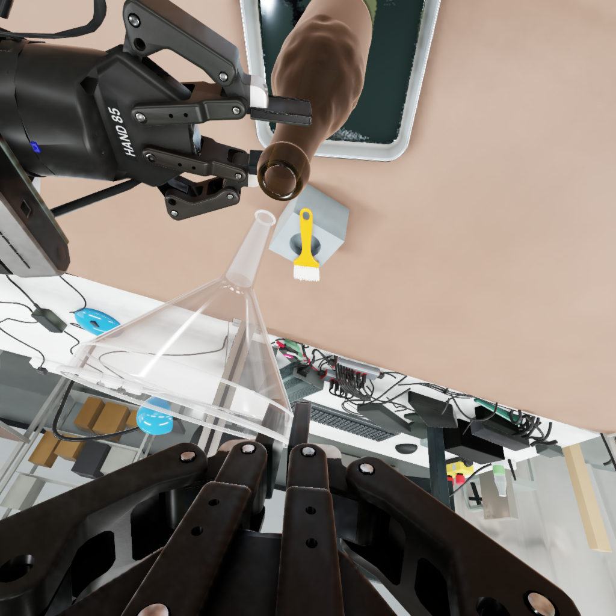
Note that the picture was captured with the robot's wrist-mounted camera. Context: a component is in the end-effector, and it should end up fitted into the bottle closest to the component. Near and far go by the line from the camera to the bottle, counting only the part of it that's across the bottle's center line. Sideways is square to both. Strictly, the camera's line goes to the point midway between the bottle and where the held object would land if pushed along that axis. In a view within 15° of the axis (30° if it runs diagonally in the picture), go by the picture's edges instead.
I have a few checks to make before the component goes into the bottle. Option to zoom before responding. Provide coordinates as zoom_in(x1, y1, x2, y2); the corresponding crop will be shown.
zoom_in(220, 140, 360, 280)
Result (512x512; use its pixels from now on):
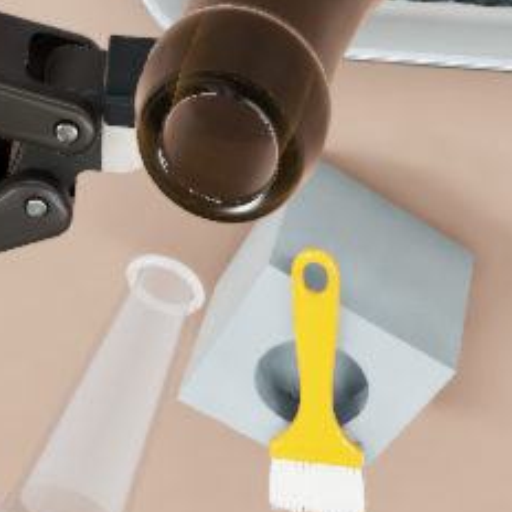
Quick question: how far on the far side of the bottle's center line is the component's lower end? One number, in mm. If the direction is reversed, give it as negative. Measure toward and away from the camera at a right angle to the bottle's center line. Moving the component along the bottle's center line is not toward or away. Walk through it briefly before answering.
Leading end at [167, 281], bottle at [218, 152]
Gap along the axis ≈ 31.3 mm
Pushed straight in, it lands at [212, 165]
Its miss has a component of 15.1 px further from the camera
Scale that way ≈ 5.08 px/mm
Offset = 15.1 / 5.08 = 3.0 mm
=> 3.0
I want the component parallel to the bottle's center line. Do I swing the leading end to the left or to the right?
left
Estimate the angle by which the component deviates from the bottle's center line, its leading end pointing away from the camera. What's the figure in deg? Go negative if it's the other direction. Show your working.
If it were straight, the component would be seen about 41° from end-on
It's seen about 53° from end-on
Its rear end leans 53 - 41 = 12° further from the camera, so its leading end points nearer to the camera
=> -12
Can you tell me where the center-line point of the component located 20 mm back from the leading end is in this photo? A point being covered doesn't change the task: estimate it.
[123, 383]
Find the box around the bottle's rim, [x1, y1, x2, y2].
[159, 95, 277, 204]
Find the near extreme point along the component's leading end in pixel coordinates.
[176, 257]
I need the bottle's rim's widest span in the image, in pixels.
124
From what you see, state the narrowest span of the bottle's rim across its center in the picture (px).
102
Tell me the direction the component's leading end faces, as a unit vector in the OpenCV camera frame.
[0.27, -0.86, 0.42]
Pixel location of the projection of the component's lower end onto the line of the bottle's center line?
[174, 268]
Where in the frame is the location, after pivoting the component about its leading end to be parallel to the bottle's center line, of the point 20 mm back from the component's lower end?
[133, 368]
